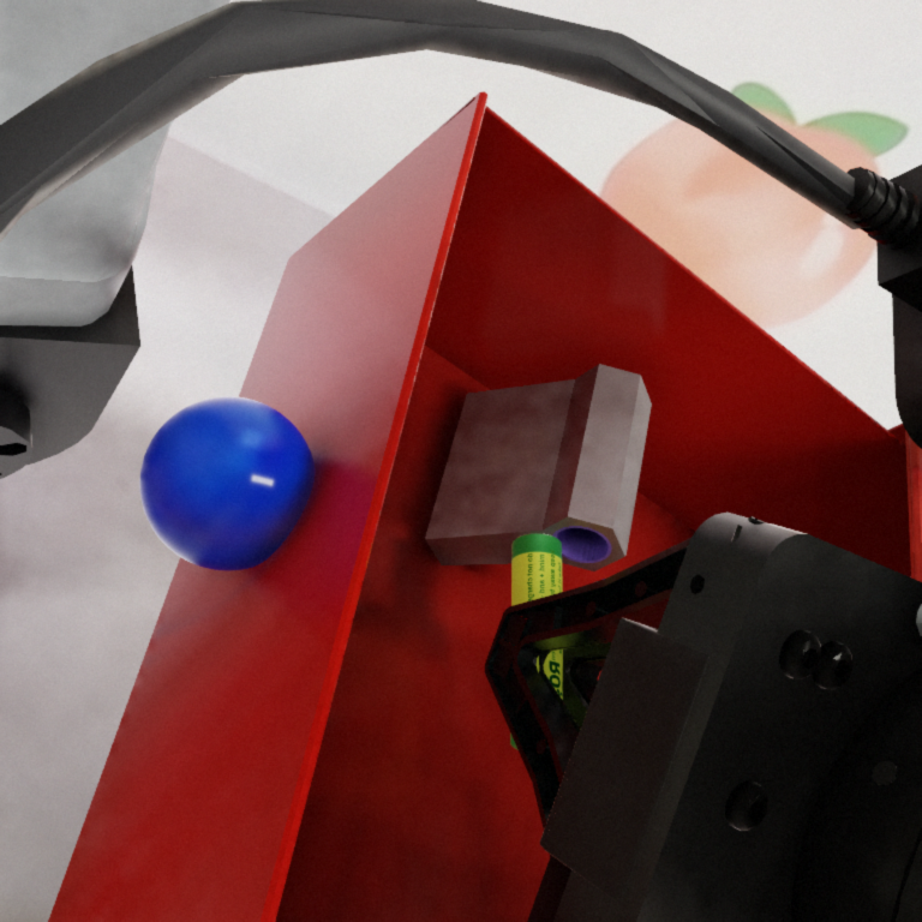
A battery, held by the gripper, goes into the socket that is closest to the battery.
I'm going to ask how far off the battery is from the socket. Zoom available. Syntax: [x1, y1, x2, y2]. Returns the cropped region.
[390, 450, 640, 700]
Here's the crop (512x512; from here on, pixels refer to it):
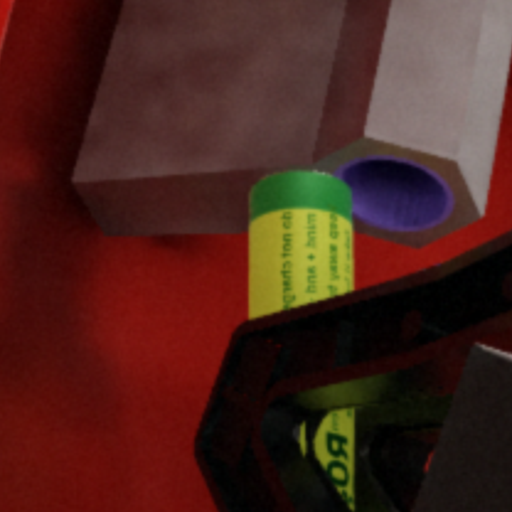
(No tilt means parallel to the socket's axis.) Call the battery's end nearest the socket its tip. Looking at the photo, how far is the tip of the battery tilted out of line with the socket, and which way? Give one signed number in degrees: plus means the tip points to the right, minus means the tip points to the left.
-11.3°
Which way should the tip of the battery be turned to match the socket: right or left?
Right
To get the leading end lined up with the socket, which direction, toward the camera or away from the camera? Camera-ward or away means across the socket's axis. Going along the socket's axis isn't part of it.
Away
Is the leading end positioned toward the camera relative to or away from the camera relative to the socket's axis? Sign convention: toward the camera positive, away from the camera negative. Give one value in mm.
1
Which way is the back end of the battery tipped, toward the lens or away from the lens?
Away from the lens
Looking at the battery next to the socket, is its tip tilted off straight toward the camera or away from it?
Its tip is tilted off toward the camera.
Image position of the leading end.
(300, 179)
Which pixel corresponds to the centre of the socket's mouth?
(391, 194)
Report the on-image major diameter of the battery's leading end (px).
101 px
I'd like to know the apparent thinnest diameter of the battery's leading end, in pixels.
41 px
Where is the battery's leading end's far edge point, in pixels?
(295, 199)
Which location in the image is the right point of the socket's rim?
(447, 205)
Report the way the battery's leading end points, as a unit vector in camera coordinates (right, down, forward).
[0.02, -0.89, 0.46]
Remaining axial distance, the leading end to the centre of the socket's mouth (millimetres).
2 mm
